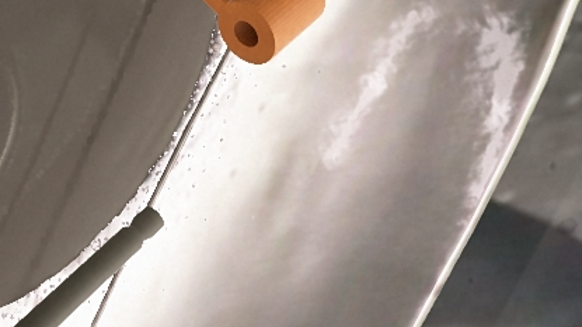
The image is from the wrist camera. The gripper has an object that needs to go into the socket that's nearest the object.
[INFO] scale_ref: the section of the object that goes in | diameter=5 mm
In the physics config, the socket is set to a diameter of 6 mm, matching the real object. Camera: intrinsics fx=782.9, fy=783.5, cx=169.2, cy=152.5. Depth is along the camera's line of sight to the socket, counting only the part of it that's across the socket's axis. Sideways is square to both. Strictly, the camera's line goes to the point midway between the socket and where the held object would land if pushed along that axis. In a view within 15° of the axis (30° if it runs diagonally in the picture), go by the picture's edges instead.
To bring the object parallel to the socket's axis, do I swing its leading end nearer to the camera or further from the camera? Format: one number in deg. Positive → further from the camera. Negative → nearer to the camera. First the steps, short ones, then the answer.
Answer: If it were straight, the object would be seen about 63° from end-on
It's seen about 63° from end-on
Its back end leans 63 - 63 = 0°
=> 0
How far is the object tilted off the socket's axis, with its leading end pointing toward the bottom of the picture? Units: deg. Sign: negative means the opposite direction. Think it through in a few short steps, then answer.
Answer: Leading end at (154, 217)
20 mm back along its center line: (76, 289)
If it were straight, that would be at (75, 290)
The difference has a component of 0.2 px toward the top of the picture
At about 5.99 px/mm, that's 0.2 / 5.99 = 0.0 mm
Its back end leans asin(0.0 / 20) = 0° that way
=> 0
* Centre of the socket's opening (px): (245, 34)
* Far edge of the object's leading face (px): (149, 220)
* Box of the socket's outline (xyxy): [234, 20, 258, 47]
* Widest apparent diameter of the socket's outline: 30 px
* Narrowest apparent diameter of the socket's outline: 20 px
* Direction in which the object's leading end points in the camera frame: [0.64, -0.56, 0.52]
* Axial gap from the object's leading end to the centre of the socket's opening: 40.1 mm
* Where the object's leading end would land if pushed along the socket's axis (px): (281, 98)
